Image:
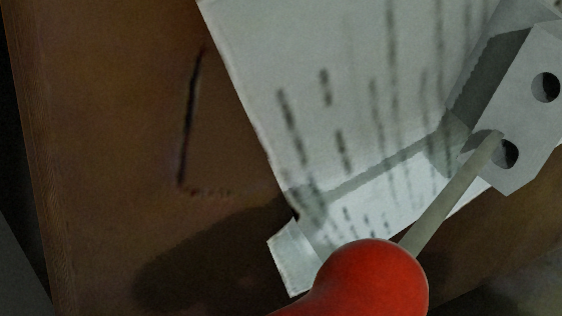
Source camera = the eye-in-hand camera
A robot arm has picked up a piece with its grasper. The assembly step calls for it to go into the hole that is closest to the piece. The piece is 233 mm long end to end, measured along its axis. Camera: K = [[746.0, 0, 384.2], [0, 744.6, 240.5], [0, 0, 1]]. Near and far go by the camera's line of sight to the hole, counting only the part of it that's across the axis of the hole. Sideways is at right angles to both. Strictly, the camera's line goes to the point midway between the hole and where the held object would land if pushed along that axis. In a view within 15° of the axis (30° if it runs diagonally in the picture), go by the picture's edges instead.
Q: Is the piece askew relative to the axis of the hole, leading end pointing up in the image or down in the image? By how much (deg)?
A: up, 10 degrees
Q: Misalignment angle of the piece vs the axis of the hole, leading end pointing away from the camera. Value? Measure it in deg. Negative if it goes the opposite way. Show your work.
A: Leading end at (500,132)
50 mm back along its center line: (465,176)
If it were straight, that would be at (440,159)
The difference has a component of 13.6 px closer to the camera
At about 2.85 px/mm, that's 13.6 / 2.85 = 4.8 mm
Its back end leans asin(4.8 / 50) = 6° that way, so its leading end points farther from the camera
Final answer: 6
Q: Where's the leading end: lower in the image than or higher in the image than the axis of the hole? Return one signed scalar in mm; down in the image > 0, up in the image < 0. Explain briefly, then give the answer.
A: Leading end at (500,132), hole at (504,154)
Gap along the axis ≈ 4.4 mm
Pushed straight in, it lands at (504,130)
Its miss has a component of 21.1 px up in the image
Scale that way ≈ 2.67 px/mm
Offset = 21.1 / 2.67 = 7.9 mm
Final answer: -7.9
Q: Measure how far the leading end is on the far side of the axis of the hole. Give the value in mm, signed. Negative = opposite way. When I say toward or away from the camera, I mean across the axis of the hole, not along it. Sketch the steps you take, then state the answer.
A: Leading end at (500,132), hole at (504,154)
Gap along the axis ≈ 4.4 mm
Pushed straight in, it lands at (504,130)
Its miss has a component of 10.5 px closer to the camera
Scale that way ≈ 2.49 px/mm
Offset = 10.5 / 2.49 = 4.2 mm
Final answer: -4.2
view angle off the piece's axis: 20 degrees
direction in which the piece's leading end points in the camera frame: [0.35, -0.40, 0.85]
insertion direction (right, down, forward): [0.50, -0.29, 0.82]
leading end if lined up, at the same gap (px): (499,156)
